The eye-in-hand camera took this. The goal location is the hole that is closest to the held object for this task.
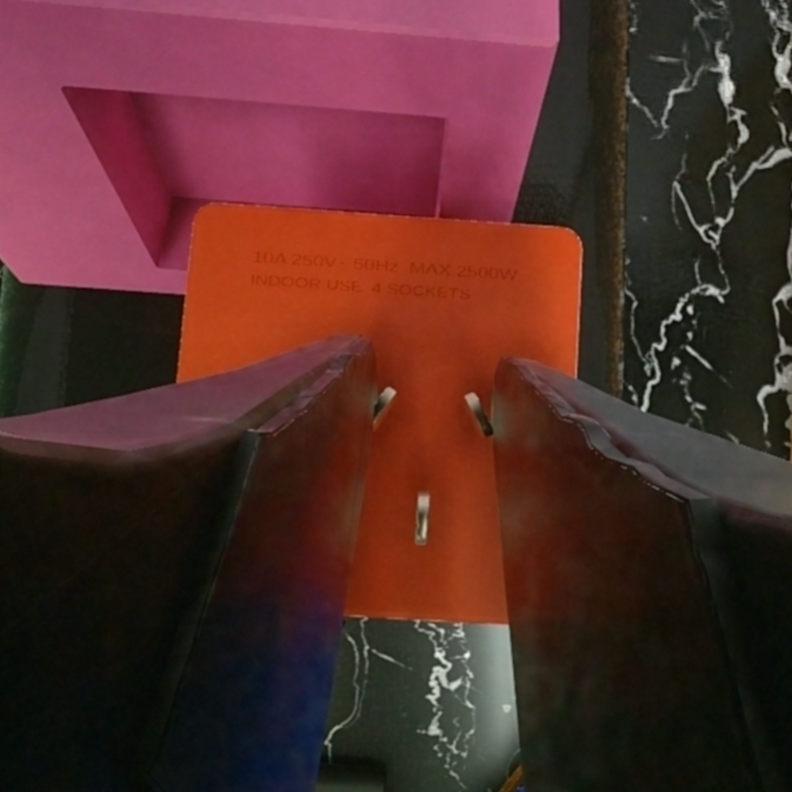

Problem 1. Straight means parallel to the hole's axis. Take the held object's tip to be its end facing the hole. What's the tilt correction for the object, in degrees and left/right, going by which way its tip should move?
2° right
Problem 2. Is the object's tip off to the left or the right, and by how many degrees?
The left, 2°
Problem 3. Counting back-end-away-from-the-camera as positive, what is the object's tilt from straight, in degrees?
17 degrees
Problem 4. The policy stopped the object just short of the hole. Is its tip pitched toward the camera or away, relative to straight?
Its tip is pitched toward the camera.
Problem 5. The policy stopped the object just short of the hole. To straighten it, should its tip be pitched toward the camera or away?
Its tip should be pitched away from the camera.
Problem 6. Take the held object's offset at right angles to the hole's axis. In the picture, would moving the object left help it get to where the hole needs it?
Yes
